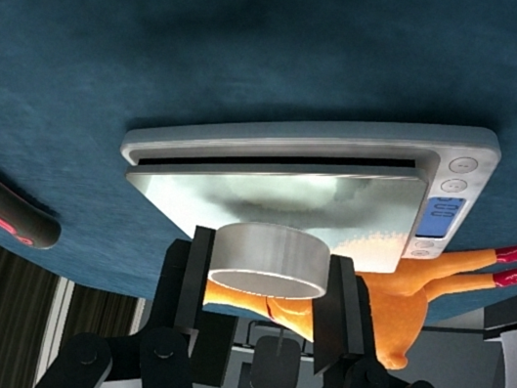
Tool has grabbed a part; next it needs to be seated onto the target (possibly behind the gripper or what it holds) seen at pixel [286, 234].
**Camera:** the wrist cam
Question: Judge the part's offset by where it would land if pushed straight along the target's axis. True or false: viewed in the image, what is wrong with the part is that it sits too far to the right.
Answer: False

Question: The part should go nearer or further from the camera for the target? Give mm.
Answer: Further, 20.0 mm.

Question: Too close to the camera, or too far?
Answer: Too close.
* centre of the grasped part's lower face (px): (272, 242)
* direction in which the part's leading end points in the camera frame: [0.18, -0.92, 0.35]
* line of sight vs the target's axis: 70.5°
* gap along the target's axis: 10.7 mm
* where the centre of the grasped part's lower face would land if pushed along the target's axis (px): (276, 213)
